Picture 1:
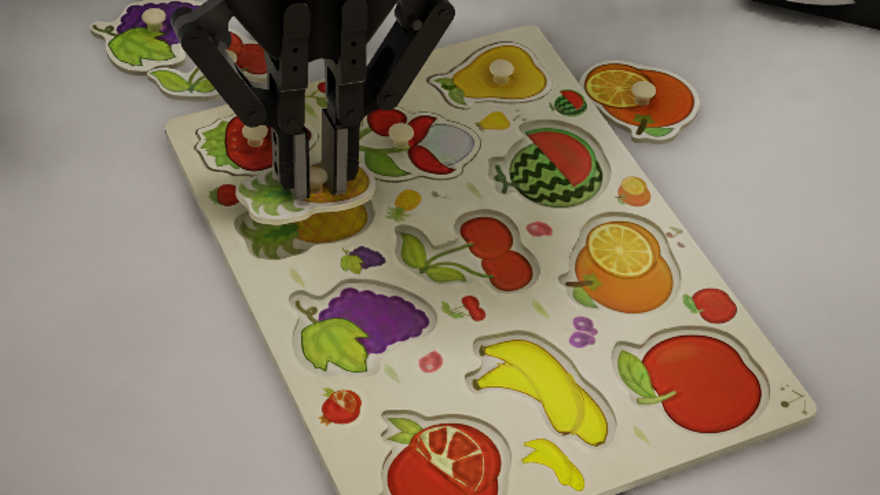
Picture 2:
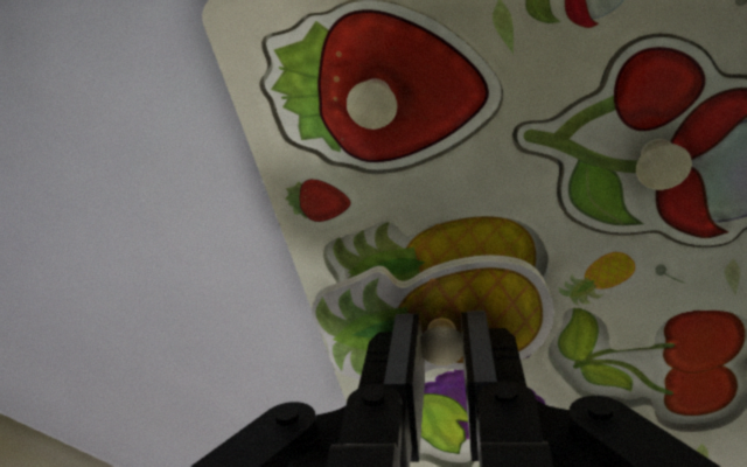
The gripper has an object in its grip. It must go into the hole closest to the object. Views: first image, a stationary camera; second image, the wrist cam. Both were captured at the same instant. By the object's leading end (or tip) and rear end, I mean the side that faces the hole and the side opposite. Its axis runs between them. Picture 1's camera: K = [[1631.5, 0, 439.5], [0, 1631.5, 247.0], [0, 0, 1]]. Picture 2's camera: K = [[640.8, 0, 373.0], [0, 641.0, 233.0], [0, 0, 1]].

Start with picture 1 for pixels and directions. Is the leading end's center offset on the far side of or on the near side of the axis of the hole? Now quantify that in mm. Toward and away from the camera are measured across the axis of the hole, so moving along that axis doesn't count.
0.2 mm to the far side
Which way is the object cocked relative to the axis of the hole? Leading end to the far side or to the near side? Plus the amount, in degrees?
8° to the near side
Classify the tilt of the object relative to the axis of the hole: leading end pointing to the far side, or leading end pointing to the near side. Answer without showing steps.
near side
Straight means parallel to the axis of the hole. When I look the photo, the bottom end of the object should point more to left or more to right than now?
right
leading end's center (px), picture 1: [307, 192]
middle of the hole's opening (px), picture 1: [307, 221]
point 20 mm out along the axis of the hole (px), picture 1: [306, 193]
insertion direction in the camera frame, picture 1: [-0.03, 0.68, 0.74]
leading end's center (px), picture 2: [432, 314]
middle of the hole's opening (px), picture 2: [435, 271]
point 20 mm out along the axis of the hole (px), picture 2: [430, 314]
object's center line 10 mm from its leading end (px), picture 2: [432, 335]
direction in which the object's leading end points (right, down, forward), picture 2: [0.09, -0.46, 0.88]
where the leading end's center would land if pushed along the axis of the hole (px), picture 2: [438, 271]
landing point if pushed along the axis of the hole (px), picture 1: [308, 221]
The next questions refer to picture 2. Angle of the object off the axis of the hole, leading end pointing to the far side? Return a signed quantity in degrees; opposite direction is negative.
+8
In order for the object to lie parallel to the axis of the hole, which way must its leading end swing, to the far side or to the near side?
near side
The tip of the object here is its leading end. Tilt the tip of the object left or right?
Right
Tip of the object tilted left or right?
Left
